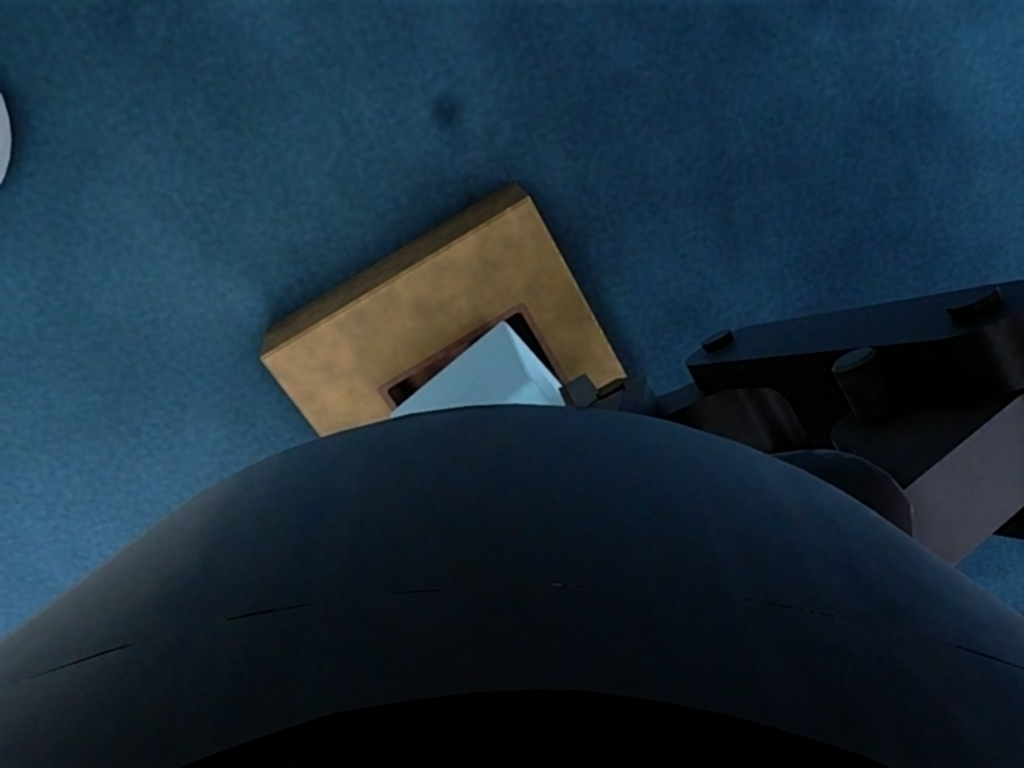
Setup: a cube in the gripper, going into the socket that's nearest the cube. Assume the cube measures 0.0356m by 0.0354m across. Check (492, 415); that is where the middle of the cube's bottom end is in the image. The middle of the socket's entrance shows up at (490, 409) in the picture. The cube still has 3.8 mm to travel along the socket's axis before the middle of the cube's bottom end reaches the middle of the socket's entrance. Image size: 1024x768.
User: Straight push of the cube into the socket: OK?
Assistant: No. Turn the cube 9.9° clockwise, as seen from its rear end. Then guide it straight in.
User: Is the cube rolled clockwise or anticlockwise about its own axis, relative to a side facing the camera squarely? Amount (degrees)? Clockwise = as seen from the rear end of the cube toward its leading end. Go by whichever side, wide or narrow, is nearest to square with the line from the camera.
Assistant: 23.1° anticlockwise
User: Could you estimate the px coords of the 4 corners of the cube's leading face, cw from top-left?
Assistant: (389, 413), (503, 318), (591, 418), (482, 504)
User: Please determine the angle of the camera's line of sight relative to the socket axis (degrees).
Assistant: 26.7
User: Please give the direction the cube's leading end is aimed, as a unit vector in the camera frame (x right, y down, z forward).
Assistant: [-0.16, -0.39, 0.91]
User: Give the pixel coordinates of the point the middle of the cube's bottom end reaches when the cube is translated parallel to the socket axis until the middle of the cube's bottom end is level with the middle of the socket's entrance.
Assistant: (489, 409)
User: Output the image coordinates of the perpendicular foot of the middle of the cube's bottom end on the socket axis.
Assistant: (492, 416)
